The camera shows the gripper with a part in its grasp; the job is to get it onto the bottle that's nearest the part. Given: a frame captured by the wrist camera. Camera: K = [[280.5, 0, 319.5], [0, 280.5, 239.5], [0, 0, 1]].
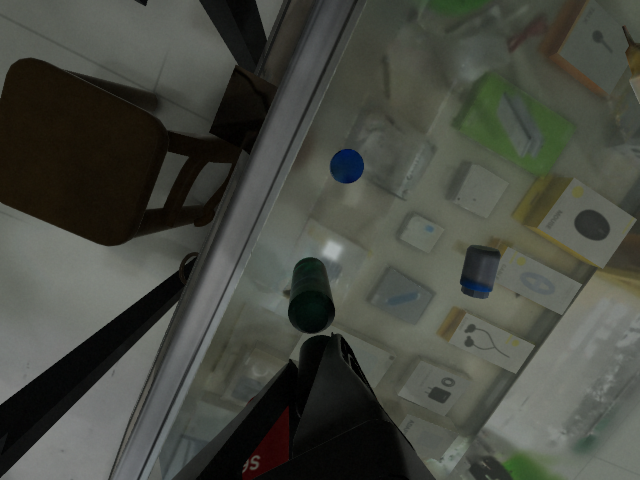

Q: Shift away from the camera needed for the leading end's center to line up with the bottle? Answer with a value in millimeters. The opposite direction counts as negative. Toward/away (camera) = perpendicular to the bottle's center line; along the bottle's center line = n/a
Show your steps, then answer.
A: Leading end at (321,353), bottle at (312,318)
Gap along the axis ≈ 28.1 mm
Pushed straight on, it lands at (318,323)
Its miss has a component of 6.2 px away from the camera
Scale that way ≈ 1.56 px/mm
Offset = 6.2 / 1.56 = 4.0 mm
Answer: -4.0
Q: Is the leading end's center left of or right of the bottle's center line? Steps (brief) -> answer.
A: Leading end at (321,353), bottle at (312,318)
Gap along the axis ≈ 28.1 mm
Pushed straight on, it lands at (318,323)
Its miss has a component of 6.0 px right
Scale that way ≈ 1.72 px/mm
Offset = 6.0 / 1.72 = 3.5 mm
Answer: right
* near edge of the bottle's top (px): (310,301)
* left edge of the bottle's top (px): (294,319)
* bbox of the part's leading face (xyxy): [299, 334, 342, 371]
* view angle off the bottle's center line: 29 deg
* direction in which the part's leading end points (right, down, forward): [-0.02, -0.27, 0.96]
